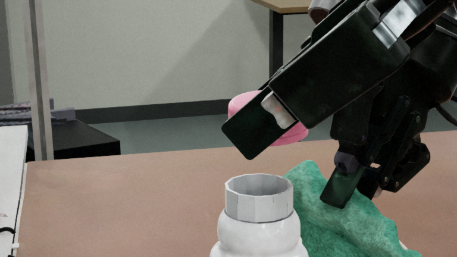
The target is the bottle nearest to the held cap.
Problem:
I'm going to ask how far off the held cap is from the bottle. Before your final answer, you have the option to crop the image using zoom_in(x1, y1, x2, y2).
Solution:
zoom_in(190, 70, 360, 240)
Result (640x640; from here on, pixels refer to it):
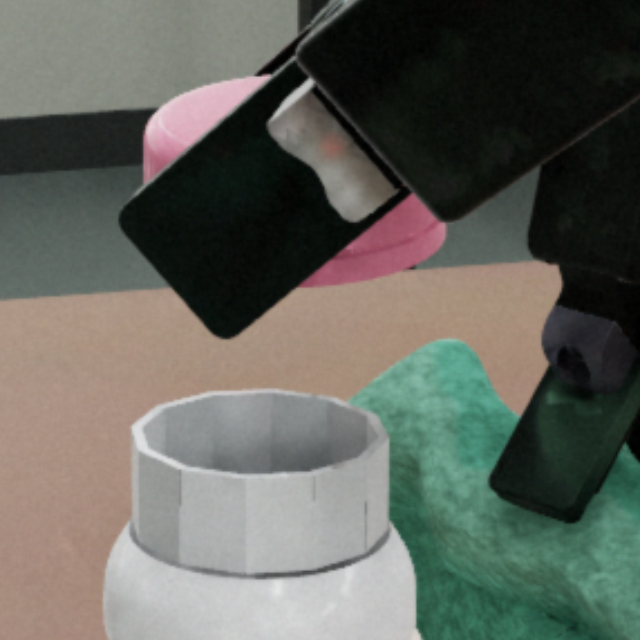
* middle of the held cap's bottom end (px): [295, 231]
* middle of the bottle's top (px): [259, 431]
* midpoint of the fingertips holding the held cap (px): [219, 218]
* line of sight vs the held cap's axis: 69°
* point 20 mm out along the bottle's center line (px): [259, 288]
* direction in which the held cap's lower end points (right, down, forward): [0.03, 0.94, 0.35]
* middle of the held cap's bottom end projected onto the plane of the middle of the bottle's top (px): [294, 410]
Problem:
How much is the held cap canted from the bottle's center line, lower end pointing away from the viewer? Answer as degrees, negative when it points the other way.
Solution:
+4
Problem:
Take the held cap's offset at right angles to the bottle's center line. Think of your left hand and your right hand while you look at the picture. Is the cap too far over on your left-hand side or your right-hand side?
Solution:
It's too far over on the right-hand side.
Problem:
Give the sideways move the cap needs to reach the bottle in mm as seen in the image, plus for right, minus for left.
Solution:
-4.7 mm
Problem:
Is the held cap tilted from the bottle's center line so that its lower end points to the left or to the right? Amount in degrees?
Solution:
1° right
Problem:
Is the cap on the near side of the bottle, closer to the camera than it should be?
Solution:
No
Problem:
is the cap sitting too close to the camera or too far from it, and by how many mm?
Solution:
too far from the camera, 8.2 mm
